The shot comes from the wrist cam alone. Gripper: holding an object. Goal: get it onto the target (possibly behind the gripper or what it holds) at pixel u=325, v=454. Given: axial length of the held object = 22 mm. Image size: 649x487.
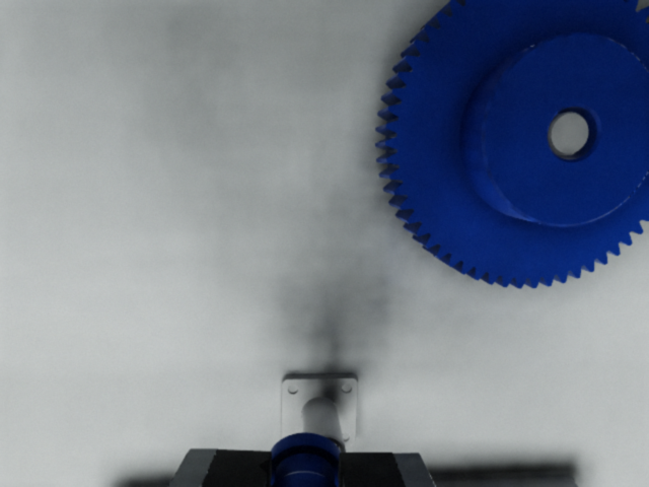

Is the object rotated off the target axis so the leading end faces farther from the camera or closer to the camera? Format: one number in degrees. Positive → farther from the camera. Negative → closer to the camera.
-10

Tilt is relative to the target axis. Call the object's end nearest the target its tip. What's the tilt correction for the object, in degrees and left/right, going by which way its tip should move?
5° left

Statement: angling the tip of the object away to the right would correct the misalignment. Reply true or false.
false

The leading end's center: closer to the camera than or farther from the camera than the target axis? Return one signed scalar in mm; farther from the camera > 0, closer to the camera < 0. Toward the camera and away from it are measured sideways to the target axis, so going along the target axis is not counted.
-0.4

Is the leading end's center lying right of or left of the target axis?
left

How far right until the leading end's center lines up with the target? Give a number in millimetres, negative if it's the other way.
4.0
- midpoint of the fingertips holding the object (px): [304, 484]
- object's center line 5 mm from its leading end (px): [304, 481]
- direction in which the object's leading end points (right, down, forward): [-0.01, -0.35, 0.94]
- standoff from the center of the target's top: 1.4 mm
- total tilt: 11°
